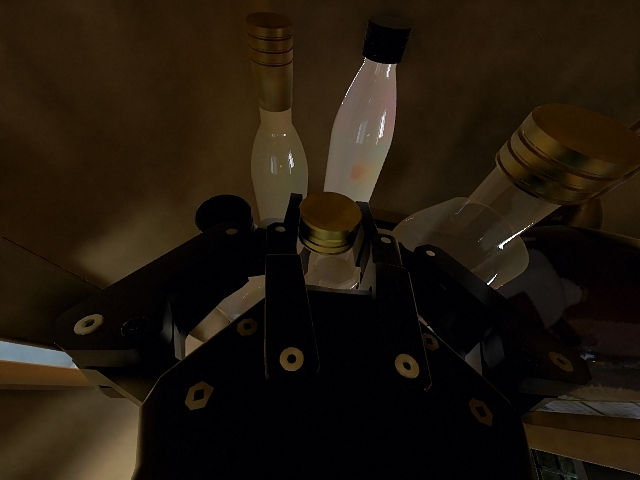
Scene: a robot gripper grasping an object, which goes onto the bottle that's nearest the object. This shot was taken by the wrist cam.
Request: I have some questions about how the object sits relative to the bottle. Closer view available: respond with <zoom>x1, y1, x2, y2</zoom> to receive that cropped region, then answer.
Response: <zoom>260, 180, 420, 340</zoom>
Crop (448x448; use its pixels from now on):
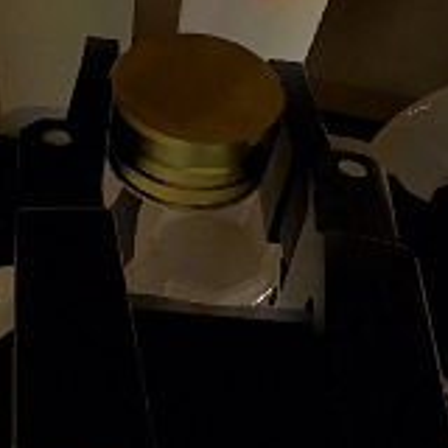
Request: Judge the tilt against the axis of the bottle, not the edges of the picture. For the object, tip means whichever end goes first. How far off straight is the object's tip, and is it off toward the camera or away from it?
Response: 9°, toward the camera
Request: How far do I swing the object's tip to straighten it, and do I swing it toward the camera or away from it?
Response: 9°, away from the camera
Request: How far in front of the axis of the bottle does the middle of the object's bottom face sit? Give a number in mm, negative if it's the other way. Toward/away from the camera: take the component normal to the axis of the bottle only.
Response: -13
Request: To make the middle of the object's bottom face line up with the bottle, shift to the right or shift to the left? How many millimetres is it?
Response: 10 mm right
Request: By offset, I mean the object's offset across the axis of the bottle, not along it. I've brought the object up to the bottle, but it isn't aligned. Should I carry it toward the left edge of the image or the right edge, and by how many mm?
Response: The right edge, 10 mm
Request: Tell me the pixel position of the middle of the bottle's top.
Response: (215, 229)
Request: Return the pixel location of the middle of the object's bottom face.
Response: (186, 148)
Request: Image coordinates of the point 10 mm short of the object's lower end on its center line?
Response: (193, 113)
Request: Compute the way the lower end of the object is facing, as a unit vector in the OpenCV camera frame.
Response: [-0.11, 0.67, 0.73]
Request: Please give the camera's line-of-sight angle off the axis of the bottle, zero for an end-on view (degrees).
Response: 30
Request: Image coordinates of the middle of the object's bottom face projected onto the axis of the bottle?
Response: (220, 214)
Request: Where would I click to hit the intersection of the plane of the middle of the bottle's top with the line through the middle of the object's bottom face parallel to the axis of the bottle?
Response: (183, 165)
